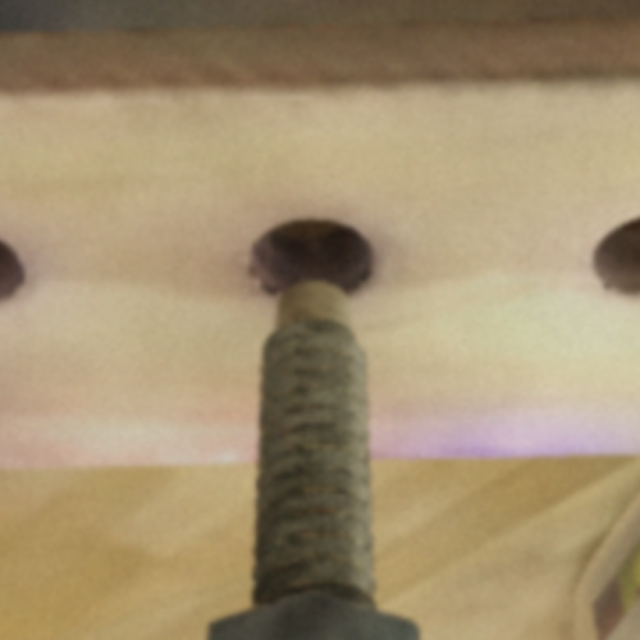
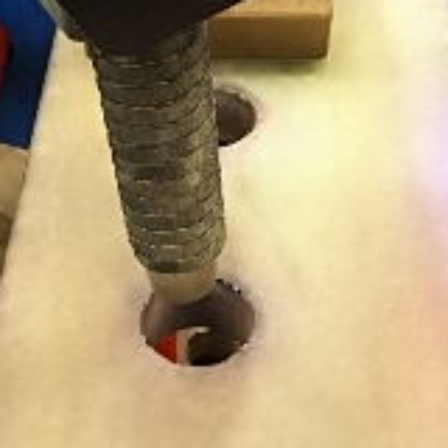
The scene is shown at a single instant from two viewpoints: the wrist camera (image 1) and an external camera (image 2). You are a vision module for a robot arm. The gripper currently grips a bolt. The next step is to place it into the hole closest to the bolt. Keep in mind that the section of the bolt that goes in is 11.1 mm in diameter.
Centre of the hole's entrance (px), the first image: [310, 262]
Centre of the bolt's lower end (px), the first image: [314, 303]
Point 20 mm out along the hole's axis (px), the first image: [315, 405]
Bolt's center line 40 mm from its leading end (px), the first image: [312, 633]
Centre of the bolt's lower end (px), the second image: [184, 279]
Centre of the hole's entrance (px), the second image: [197, 319]
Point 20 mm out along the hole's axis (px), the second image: [194, 206]
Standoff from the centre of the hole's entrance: 7.5 mm
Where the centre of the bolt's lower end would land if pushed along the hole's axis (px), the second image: [185, 317]
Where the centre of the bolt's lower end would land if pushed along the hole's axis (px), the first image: [312, 253]

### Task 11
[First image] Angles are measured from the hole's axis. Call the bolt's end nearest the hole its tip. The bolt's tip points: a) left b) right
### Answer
b

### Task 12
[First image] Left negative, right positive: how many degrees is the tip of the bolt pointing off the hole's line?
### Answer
1.6°

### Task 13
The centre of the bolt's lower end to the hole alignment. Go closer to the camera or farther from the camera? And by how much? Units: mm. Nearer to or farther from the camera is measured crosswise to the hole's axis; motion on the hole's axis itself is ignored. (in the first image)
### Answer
Farther, 1.5 mm

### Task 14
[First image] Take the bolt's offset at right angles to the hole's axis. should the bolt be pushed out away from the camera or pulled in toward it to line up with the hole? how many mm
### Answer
pushed out away from the camera, 1.5 mm

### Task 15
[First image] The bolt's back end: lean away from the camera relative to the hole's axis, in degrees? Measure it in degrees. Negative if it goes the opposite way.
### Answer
-4.0

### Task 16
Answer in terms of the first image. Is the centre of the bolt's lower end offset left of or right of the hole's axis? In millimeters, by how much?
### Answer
Right, 0.2 mm

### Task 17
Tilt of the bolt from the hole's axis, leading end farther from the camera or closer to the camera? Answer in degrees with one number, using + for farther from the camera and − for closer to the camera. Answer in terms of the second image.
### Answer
1.4
